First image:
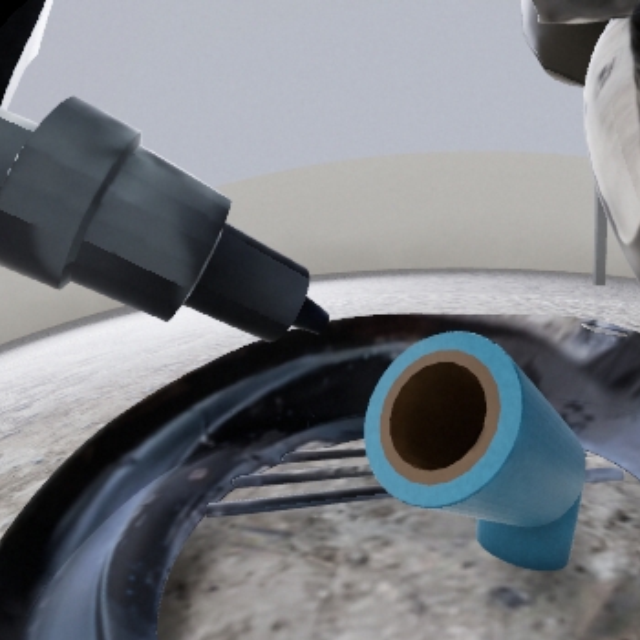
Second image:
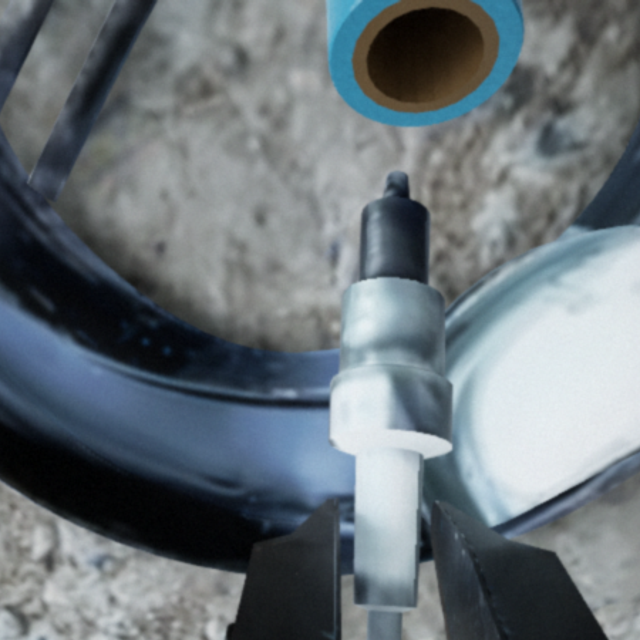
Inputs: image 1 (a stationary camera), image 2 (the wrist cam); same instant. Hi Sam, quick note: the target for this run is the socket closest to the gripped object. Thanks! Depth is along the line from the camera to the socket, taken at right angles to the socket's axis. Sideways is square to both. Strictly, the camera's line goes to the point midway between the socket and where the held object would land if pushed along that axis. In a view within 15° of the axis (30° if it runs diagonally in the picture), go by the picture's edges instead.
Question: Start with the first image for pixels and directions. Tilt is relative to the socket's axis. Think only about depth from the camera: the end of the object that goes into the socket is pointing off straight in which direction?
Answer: Toward the camera
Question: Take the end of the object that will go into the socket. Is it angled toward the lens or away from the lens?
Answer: Toward the lens
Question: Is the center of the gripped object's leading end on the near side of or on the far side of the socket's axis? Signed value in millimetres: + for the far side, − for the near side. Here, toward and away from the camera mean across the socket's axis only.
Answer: 8.1
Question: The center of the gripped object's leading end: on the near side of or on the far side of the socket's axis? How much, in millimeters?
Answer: 8.1 mm to the far side
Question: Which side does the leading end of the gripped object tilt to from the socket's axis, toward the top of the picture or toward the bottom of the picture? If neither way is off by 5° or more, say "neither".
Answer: neither
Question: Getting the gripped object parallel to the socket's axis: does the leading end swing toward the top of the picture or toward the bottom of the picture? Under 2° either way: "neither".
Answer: down
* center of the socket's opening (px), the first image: (434, 414)
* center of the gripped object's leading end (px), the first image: (321, 322)
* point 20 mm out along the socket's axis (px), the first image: (371, 378)
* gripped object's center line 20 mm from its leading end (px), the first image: (217, 266)
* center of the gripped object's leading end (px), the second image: (397, 177)
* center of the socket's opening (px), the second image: (424, 59)
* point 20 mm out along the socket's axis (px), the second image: (429, 153)
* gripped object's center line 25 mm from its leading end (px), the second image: (393, 309)
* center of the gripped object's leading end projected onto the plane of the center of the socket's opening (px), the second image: (390, 36)
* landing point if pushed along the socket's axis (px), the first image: (417, 383)
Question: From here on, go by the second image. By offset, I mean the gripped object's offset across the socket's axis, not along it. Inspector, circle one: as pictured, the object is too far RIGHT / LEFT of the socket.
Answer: Left
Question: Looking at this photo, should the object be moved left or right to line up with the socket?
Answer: It should be moved right.
